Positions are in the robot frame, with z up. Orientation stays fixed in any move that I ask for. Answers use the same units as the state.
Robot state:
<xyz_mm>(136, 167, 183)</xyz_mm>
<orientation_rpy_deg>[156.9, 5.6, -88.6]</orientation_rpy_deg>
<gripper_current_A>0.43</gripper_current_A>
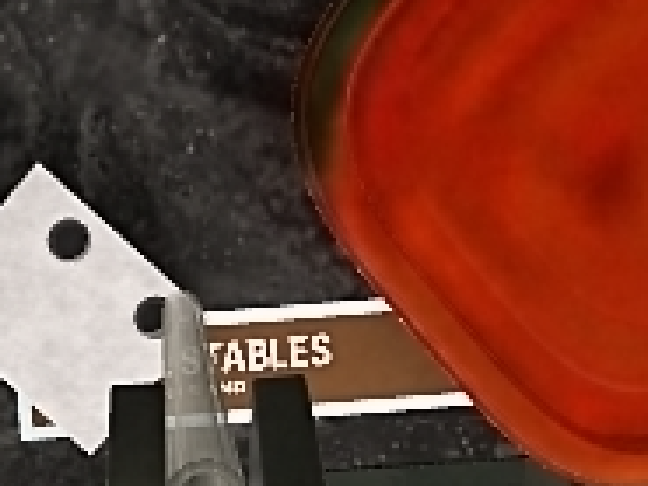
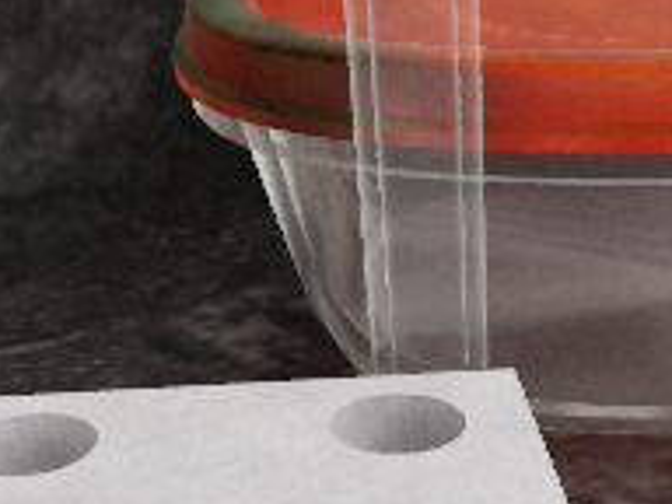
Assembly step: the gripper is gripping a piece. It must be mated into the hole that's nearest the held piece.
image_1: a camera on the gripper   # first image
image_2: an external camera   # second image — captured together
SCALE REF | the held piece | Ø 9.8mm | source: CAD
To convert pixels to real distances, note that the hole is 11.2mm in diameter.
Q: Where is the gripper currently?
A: (136, 167, 183)

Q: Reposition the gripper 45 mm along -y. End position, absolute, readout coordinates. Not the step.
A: (136, 122, 183)
